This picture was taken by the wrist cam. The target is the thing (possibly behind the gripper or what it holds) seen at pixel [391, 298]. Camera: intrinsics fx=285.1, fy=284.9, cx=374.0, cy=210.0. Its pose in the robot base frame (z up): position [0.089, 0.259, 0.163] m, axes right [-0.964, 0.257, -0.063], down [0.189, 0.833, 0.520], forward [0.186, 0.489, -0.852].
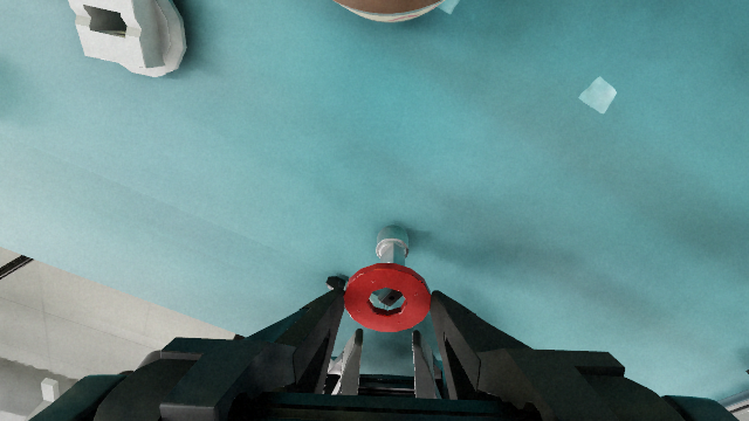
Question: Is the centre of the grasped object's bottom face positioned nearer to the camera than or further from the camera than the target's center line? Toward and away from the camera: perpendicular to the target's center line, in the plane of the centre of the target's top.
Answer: Nearer
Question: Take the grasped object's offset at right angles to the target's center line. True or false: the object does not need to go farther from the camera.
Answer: False
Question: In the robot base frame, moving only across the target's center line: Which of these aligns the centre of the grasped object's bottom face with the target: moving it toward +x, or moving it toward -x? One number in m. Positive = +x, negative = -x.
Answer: -0.0006
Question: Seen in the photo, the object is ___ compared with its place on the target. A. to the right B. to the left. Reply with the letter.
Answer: B
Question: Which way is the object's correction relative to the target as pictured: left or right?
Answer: Right
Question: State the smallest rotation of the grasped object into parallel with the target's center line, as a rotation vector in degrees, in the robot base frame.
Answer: [-3, 1, 0]
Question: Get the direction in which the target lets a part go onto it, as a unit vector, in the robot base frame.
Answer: [0.00, 0.00, -1.00]
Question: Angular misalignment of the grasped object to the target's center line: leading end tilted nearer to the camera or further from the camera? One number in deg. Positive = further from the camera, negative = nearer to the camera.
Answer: 3
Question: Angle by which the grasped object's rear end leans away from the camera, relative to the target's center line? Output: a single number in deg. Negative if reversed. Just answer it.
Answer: -3
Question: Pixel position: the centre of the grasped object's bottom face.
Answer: [387, 295]
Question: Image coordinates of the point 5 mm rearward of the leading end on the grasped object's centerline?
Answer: [386, 303]
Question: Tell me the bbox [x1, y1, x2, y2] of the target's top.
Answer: [378, 288, 405, 307]
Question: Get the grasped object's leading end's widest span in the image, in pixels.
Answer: 85 px
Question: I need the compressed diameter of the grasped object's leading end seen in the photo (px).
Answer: 62 px
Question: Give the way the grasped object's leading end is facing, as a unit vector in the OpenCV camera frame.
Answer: [0.06, -0.48, 0.88]
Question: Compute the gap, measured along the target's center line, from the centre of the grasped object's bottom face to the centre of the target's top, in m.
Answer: 0.0049 m
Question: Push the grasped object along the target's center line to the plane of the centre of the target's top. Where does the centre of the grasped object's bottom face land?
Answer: [387, 288]
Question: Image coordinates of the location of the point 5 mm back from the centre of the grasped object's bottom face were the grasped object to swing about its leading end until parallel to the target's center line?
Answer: [386, 303]
